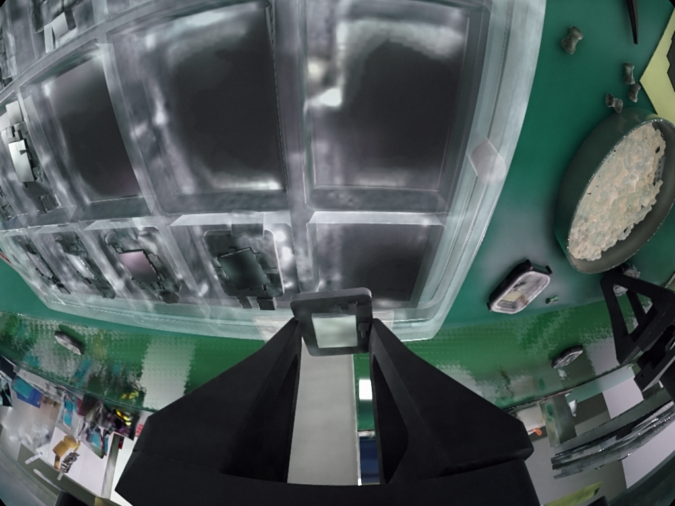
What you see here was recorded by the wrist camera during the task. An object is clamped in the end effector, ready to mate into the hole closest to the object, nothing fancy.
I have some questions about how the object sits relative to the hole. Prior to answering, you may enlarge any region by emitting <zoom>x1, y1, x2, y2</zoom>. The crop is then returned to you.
<zoom>160, 120, 510, 470</zoom>
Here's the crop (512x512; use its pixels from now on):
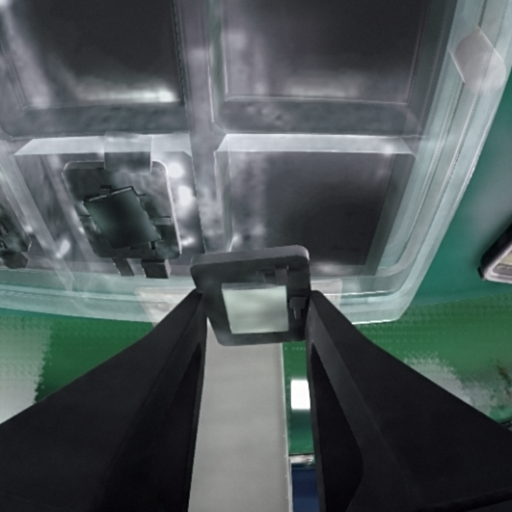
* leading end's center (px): [257, 298]
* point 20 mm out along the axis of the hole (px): [315, 310]
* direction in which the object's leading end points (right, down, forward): [0.00, -0.62, 0.79]
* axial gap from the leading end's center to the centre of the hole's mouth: 10.3 mm
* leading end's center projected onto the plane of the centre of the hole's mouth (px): [257, 267]
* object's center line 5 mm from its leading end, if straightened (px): [258, 313]
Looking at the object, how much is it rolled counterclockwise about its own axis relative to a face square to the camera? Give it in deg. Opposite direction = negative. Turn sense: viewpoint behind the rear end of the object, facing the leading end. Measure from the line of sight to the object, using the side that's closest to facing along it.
8
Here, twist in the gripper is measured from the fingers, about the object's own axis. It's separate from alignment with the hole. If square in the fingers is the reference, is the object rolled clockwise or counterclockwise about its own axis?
counterclockwise
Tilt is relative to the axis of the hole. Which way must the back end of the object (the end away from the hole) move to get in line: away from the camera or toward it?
Away from the camera
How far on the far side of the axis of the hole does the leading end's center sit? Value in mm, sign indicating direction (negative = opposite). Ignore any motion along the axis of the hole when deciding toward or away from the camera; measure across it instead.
8.5
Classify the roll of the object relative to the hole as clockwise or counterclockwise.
counterclockwise
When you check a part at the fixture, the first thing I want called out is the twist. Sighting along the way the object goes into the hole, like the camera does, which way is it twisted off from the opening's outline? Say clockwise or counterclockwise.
counterclockwise
